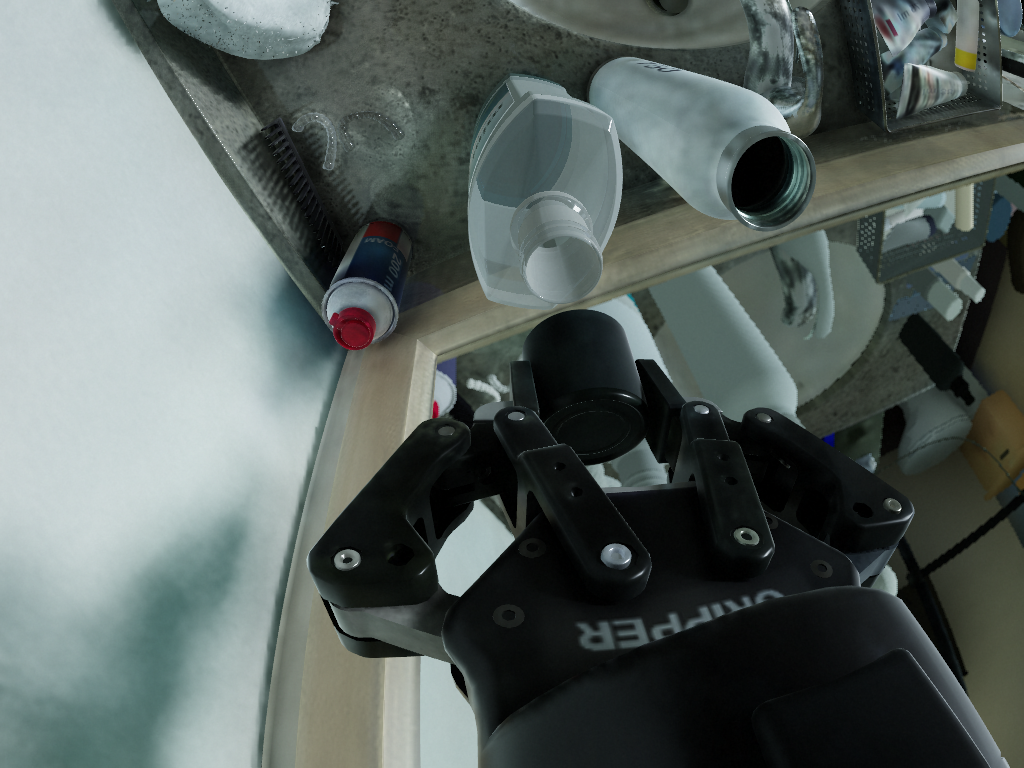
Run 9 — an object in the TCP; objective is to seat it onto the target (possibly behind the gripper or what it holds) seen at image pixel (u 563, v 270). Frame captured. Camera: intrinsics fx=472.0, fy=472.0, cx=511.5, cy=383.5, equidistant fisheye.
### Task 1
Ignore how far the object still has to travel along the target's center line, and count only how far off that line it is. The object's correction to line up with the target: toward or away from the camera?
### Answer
Toward

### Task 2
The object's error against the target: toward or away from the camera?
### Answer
Away

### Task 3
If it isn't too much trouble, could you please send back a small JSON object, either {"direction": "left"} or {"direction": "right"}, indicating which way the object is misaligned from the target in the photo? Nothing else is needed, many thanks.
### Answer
{"direction": "left"}

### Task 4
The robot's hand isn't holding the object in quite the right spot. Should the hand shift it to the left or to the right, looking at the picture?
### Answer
It should shift it to the right.

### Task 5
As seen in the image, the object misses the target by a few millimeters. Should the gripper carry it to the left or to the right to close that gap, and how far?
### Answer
To the right, 4.3 mm

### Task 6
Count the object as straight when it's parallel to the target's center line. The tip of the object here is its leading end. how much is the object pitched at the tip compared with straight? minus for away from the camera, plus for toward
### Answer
+4.2°

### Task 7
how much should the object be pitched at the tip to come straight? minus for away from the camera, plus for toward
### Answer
-4.2°

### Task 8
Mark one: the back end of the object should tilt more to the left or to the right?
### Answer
right

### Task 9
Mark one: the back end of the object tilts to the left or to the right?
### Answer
left
